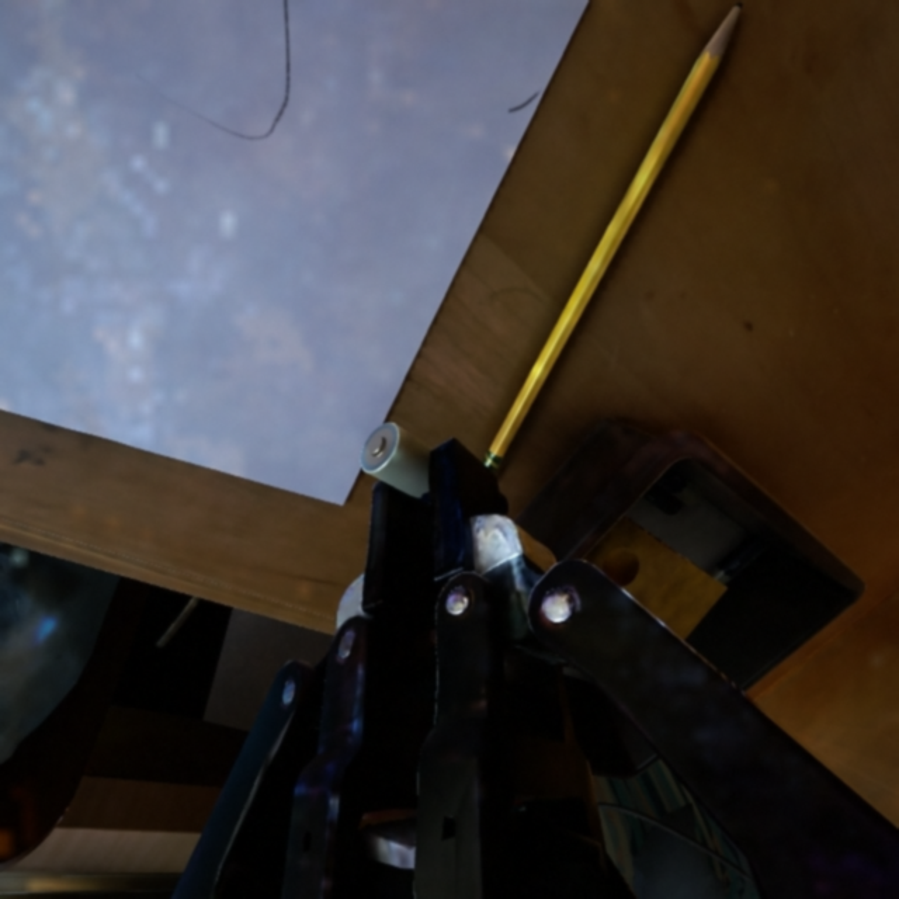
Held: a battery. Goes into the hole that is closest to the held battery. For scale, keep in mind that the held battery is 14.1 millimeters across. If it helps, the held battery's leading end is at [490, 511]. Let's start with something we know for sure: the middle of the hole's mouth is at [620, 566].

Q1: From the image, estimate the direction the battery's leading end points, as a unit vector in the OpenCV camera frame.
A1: [0.63, 0.43, 0.65]
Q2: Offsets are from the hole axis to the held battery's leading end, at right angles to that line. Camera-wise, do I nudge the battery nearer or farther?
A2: nearer
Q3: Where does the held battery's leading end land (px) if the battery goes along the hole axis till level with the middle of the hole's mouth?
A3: [597, 570]
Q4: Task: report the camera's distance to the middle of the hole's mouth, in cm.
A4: 17.2 cm
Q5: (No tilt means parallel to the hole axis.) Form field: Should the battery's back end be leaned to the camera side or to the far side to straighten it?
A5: The back end should be leaned 14° to the far side.
